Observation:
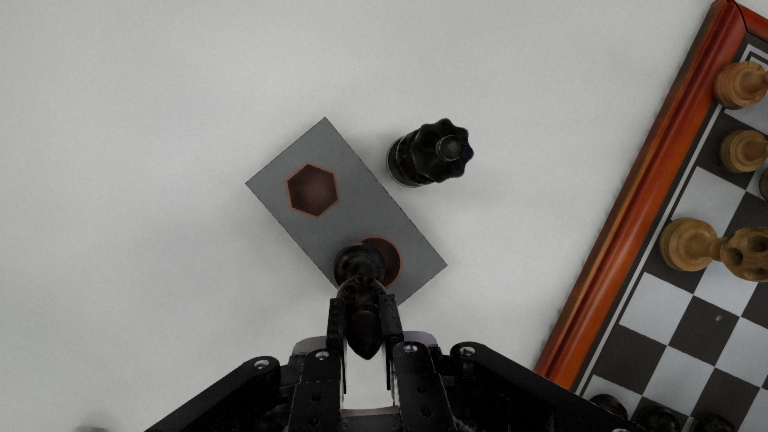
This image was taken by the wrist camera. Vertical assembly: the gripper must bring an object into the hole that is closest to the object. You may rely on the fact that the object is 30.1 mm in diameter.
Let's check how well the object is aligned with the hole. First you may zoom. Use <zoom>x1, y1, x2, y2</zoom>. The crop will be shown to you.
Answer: <zoom>220, 190, 430, 400</zoom>
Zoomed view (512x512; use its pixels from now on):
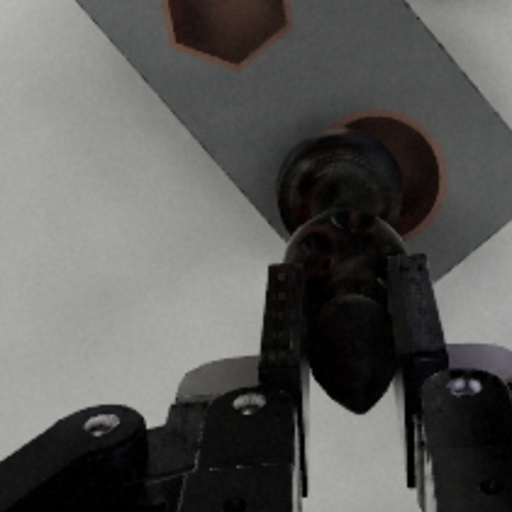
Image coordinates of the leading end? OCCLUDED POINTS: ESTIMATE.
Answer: [339, 186]
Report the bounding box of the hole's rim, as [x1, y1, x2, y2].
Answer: [312, 116, 439, 241]
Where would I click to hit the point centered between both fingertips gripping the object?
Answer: [351, 316]
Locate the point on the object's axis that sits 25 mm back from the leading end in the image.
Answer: [341, 231]
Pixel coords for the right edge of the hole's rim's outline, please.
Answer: [439, 178]
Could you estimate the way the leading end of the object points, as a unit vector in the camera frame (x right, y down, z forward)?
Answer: [-0.07, -0.27, 0.96]
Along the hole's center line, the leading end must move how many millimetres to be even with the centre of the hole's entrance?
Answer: Unclear from nearly end-on: probably 0 to 22 mm. A look from the side would settle it.
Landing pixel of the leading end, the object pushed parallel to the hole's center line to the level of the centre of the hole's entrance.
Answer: [339, 182]
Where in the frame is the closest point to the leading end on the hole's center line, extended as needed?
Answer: [377, 183]
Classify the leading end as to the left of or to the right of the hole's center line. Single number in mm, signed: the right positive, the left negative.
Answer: -9.0
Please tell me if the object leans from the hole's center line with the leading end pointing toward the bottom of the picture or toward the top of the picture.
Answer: up
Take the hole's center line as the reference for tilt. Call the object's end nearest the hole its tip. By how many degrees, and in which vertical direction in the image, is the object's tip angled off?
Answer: 11° up
